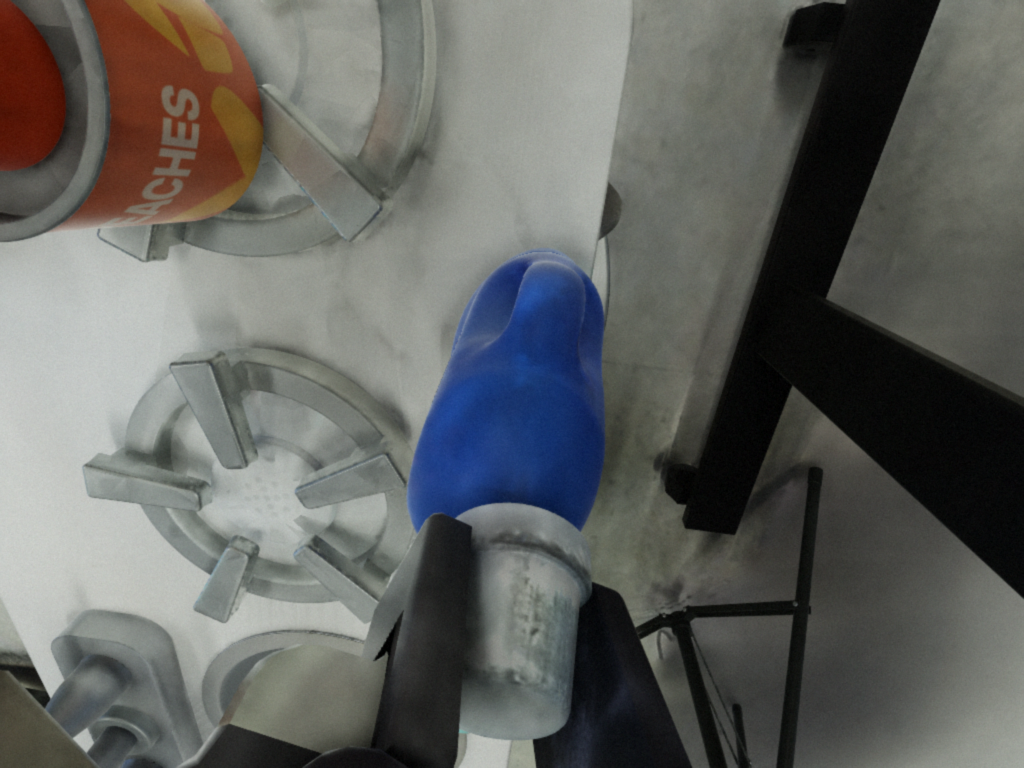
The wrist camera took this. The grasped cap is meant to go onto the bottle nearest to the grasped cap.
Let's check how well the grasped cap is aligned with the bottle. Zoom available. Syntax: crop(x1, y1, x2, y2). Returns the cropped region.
crop(350, 430, 660, 740)
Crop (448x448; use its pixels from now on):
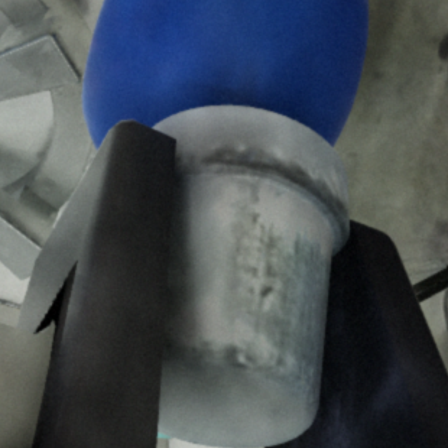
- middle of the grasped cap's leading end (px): (239,177)
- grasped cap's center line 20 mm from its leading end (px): (217,355)
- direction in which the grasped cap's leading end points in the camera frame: [0.11, -0.56, 0.82]
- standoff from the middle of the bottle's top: 4.1 mm
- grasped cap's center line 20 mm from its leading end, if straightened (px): (223,335)
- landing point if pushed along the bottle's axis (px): (242,152)
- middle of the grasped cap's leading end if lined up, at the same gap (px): (207,170)
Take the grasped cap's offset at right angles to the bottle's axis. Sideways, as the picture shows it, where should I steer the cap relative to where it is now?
Further left
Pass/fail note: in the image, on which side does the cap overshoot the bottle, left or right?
Right
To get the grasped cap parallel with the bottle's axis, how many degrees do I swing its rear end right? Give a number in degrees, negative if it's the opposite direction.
1
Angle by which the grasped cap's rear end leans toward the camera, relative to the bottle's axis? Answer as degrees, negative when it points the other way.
-10
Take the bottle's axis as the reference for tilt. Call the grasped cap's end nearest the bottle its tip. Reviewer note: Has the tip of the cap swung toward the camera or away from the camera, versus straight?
The tip has swung 10° toward the camera.
